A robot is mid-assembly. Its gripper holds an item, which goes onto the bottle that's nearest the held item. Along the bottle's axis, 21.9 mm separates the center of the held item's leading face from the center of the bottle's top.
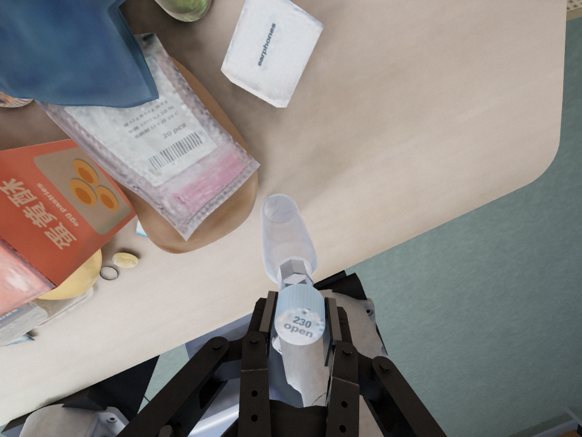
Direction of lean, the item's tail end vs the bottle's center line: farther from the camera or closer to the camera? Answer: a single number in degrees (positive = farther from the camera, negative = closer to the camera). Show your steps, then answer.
If it were straight, the item would be seen about 44° from end-on
It's seen about 40° from end-on
Its tail end leans 44 - 40 = 4° closer to the camera, so its leading end points farther from the camera
=> -4

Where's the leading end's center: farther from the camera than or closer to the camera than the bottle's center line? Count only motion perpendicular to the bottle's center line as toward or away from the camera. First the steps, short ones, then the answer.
Leading end at [300, 302], bottle at [296, 286]
Gap along the axis ≈ 21.9 mm
Pushed straight on, it lands at [295, 283]
Its miss has a component of 3.4 px closer to the camera
Scale that way ≈ 1.0 px/mm
Offset = 3.4 / 1.0 = 3.4 mm
=> closer

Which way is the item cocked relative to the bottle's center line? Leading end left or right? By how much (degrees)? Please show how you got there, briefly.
Leading end at [300, 302]
20 mm back along its center line: [299, 324]
If it were straight, that would be at [305, 325]
The difference has a component of 5.8 px left
At about 1.56 px/mm, that's 5.8 / 1.56 = 3.7 mm
Its tail end leans asin(3.7 / 20) = 11° that way, so its leading end points right
=> right, 11°

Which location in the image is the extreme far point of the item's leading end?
[304, 321]

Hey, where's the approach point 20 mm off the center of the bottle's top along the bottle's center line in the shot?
[300, 304]

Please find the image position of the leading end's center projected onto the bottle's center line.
[301, 306]
